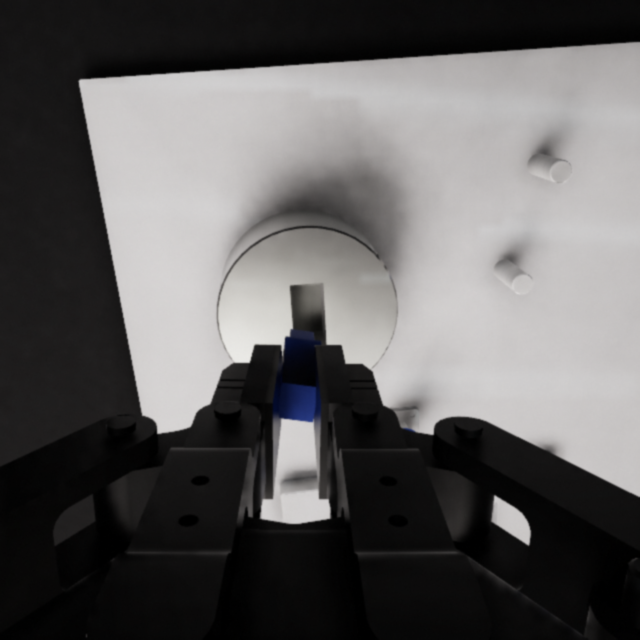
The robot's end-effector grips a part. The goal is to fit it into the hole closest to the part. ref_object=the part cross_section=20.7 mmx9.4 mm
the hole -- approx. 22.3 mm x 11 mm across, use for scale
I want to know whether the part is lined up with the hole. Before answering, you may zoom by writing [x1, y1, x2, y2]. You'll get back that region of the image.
[170, 230, 400, 460]
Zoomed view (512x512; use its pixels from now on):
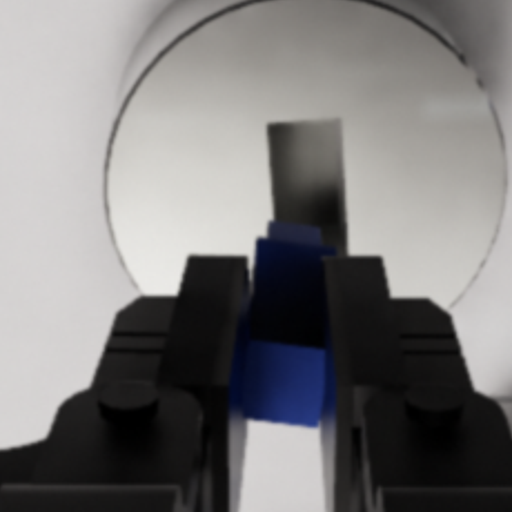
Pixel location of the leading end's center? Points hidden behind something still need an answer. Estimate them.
(283, 290)
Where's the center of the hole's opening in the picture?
(308, 191)
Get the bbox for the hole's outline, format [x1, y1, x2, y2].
[266, 117, 348, 263]
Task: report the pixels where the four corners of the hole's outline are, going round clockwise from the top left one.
(266, 123), (341, 117), (348, 256), (276, 263)
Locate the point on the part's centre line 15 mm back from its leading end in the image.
(283, 341)
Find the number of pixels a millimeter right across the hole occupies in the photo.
6.7
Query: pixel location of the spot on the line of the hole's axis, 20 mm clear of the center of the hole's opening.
(320, 243)
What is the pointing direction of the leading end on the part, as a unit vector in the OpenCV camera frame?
[-0.04, -0.33, 0.94]
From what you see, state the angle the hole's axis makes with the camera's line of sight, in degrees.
21.2
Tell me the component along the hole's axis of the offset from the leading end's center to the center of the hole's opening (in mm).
35
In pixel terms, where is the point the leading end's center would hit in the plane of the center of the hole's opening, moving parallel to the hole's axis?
(269, 192)
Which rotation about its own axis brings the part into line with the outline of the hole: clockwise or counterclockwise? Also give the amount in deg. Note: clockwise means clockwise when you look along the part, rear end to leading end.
12.2° counterclockwise
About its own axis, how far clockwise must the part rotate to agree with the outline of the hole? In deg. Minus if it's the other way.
-12.2
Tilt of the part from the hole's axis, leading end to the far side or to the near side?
far side
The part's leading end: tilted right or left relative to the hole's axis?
right
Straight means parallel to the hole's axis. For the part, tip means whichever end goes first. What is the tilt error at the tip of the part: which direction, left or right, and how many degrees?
Right, 3.2°
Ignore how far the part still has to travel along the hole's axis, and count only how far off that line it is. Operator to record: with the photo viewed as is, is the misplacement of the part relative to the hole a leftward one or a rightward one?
Leftward
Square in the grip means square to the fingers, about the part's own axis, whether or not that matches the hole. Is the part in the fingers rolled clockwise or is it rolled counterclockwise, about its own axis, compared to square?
clockwise
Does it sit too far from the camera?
No.
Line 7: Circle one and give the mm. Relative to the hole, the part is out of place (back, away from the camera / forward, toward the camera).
Forward, toward the camera, 1 mm
